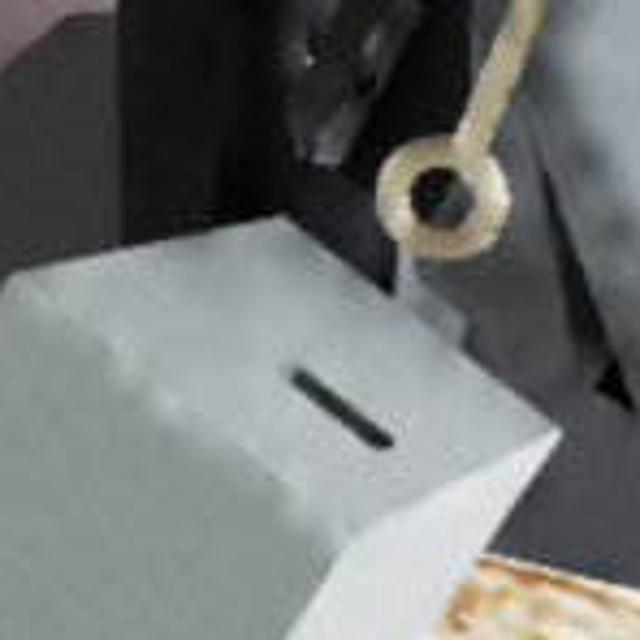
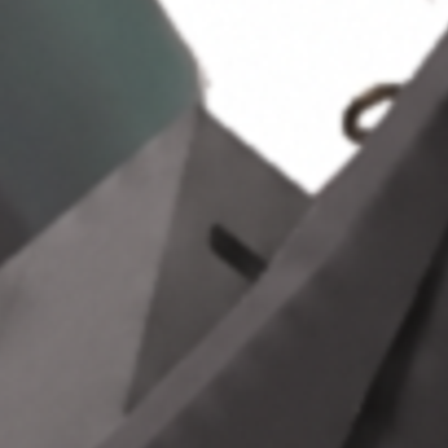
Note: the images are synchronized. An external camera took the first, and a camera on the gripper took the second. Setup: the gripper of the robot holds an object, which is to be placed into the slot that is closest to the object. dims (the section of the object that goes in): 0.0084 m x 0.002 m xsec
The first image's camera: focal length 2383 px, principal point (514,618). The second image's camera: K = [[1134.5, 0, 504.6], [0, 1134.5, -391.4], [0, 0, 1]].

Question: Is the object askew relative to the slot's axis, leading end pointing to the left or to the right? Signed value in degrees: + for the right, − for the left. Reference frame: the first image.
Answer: 6

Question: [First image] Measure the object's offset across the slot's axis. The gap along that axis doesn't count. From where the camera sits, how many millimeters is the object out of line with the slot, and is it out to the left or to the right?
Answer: 0.7 mm, to the left

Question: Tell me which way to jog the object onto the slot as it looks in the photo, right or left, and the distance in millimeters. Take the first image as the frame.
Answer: Right, 0.7 millimeters

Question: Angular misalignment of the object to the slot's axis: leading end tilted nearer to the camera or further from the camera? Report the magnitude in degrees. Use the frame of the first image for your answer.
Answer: further, 5°

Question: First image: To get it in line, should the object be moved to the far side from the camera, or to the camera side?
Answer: To the far side from the camera, 4.4 mm.

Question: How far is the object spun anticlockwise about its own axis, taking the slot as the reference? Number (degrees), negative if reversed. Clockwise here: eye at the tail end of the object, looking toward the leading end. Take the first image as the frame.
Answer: 23

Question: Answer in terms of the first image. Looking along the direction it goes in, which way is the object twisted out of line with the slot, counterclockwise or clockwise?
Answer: It's twisted 23° counterclockwise out of line.
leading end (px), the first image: (415,253)
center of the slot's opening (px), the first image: (334,405)
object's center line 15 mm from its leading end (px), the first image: (512,49)
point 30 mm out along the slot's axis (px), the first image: (565,32)
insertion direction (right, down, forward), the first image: [-0.52, 0.75, 0.42]
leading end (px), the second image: (347,140)
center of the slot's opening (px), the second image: (246,261)
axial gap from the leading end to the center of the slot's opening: 13.8 mm
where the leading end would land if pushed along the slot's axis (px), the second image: (248,222)
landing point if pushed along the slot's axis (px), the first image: (311,421)

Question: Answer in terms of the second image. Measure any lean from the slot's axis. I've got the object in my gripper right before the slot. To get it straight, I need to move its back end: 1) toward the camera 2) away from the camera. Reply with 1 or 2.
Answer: 1

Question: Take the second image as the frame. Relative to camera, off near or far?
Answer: Far

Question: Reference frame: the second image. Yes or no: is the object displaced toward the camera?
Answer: No
